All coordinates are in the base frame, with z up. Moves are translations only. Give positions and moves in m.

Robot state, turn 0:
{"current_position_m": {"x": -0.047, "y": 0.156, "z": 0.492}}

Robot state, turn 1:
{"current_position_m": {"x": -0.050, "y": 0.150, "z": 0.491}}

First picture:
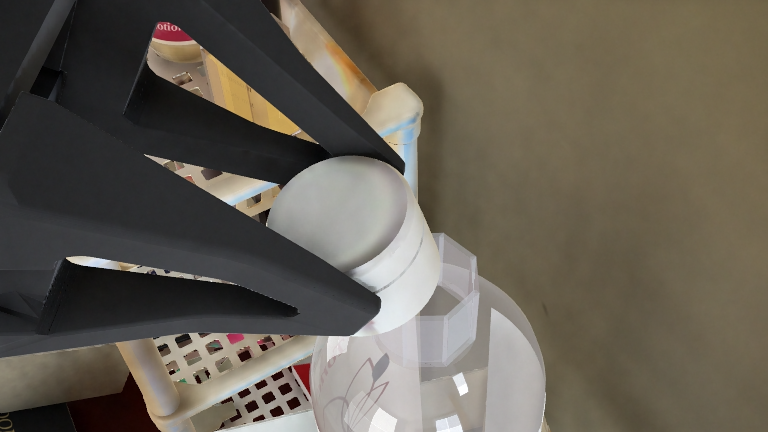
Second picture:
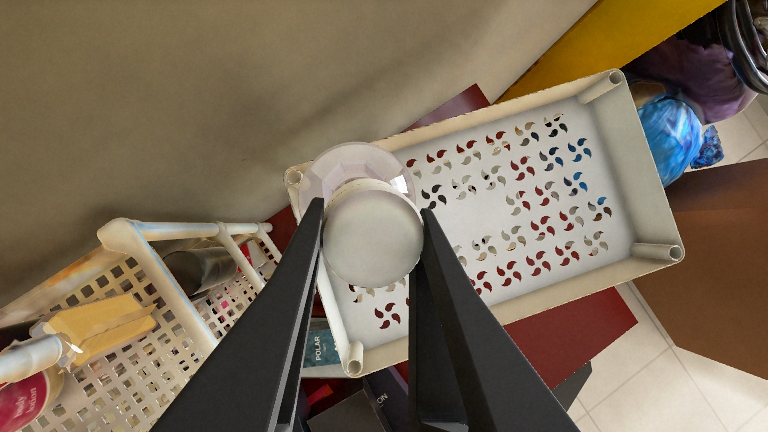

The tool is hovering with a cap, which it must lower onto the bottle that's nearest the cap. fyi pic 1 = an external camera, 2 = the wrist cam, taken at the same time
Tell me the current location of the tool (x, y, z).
{"x": -0.050, "y": 0.150, "z": 0.491}
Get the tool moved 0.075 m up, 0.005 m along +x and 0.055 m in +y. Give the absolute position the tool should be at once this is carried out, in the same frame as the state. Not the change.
{"x": -0.045, "y": 0.205, "z": 0.566}
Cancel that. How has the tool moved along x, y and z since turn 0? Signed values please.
{"x": -0.003, "y": -0.006, "z": -0.001}
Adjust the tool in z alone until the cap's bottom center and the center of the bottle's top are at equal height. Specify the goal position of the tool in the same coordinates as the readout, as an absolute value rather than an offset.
{"x": -0.050, "y": 0.150, "z": 0.484}
